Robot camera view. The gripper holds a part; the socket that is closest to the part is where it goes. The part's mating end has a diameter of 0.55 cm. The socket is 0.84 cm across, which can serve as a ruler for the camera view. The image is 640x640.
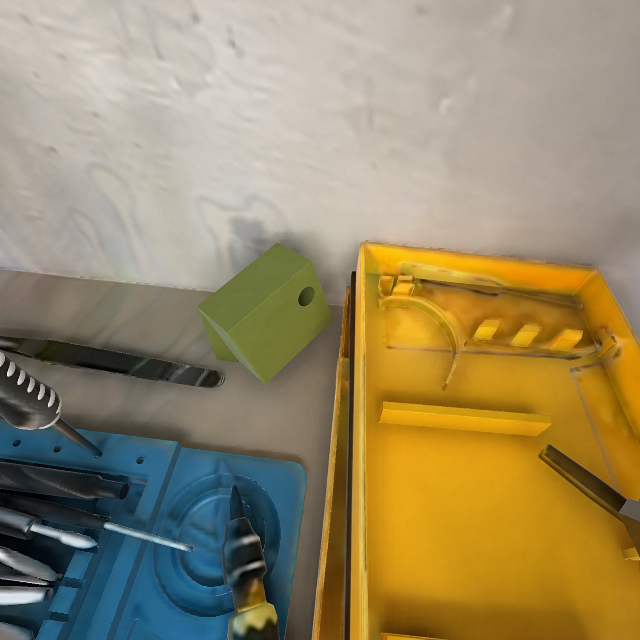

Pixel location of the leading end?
[542, 449]
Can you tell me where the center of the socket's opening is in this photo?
[306, 296]
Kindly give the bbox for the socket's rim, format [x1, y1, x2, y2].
[298, 286, 314, 306]
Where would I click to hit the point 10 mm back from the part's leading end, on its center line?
[581, 478]
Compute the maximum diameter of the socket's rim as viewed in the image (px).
22
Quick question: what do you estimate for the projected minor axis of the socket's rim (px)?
14
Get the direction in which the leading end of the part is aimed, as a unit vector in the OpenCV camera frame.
[-0.72, -0.57, 0.40]
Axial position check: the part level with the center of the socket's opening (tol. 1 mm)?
no
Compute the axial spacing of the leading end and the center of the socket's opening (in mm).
90.5
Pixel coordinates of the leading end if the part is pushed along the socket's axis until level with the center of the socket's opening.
[311, 304]
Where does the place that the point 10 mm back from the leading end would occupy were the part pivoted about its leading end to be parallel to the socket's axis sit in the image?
[584, 476]
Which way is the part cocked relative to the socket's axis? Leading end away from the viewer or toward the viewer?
toward
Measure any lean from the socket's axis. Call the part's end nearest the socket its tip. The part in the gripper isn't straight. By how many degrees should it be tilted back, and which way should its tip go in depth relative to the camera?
13°, tip away from the camera
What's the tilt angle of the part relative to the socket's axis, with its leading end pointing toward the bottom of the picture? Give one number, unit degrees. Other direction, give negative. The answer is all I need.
-5
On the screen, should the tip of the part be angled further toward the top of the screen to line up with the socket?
No
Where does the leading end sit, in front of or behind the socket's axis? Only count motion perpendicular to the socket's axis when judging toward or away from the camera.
behind
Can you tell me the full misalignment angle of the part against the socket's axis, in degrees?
14
